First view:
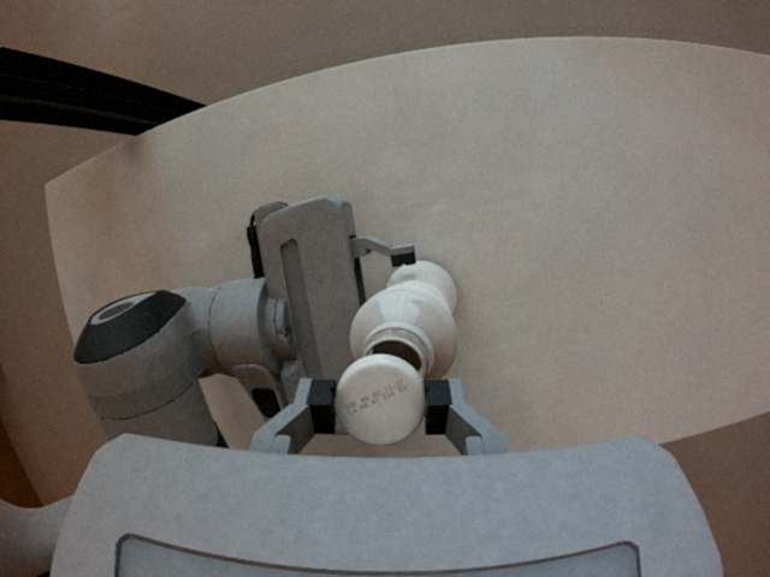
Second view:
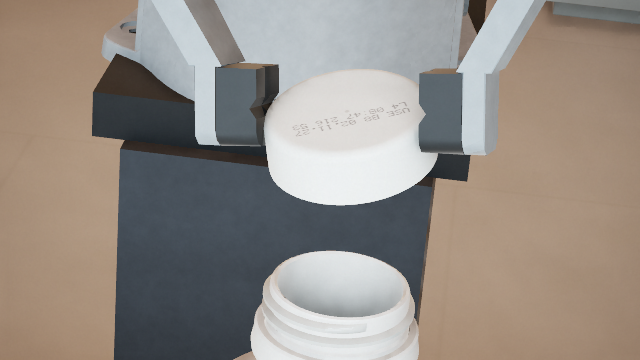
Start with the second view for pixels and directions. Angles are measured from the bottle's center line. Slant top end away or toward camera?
away
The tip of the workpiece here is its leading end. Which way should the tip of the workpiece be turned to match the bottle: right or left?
Left
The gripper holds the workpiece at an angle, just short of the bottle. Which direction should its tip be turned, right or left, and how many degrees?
Left, 11 degrees
